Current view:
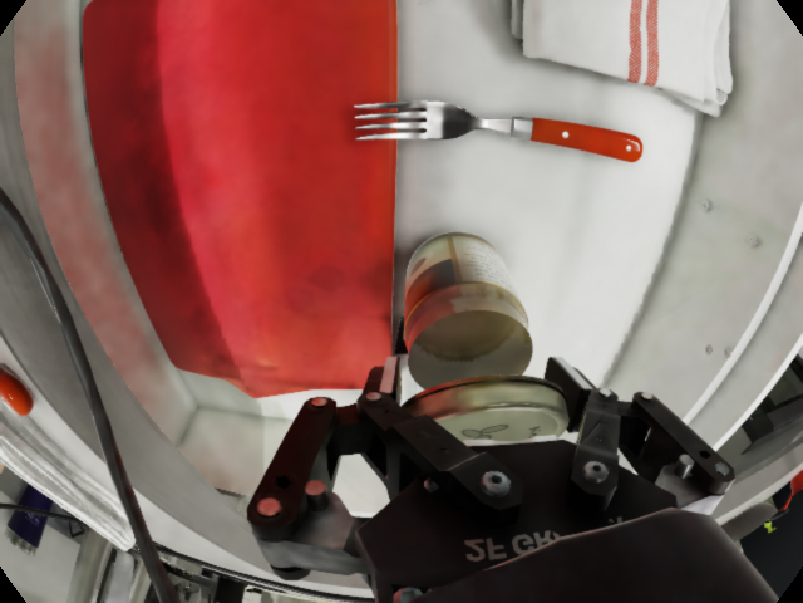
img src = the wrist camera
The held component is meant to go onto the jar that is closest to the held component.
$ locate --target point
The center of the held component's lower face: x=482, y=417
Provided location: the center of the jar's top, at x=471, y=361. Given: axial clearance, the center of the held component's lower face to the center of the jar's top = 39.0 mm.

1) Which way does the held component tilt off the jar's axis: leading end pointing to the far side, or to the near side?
Near side

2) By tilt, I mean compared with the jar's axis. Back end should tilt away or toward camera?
toward

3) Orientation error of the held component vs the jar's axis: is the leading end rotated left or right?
Right

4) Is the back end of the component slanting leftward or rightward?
It slants leftward.

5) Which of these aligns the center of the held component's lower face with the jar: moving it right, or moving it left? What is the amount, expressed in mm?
Left, 0.8 mm

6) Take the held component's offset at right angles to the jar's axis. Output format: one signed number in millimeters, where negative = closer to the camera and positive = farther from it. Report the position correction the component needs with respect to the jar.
4.2

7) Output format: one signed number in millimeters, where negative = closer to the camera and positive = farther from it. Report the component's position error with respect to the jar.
-4.2
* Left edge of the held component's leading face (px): x=399, y=425
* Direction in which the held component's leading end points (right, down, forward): [0.03, -0.73, 0.68]
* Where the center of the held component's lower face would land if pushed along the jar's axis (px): x=471, y=355
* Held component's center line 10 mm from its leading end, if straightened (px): x=485, y=436
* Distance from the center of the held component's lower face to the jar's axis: 4.2 mm
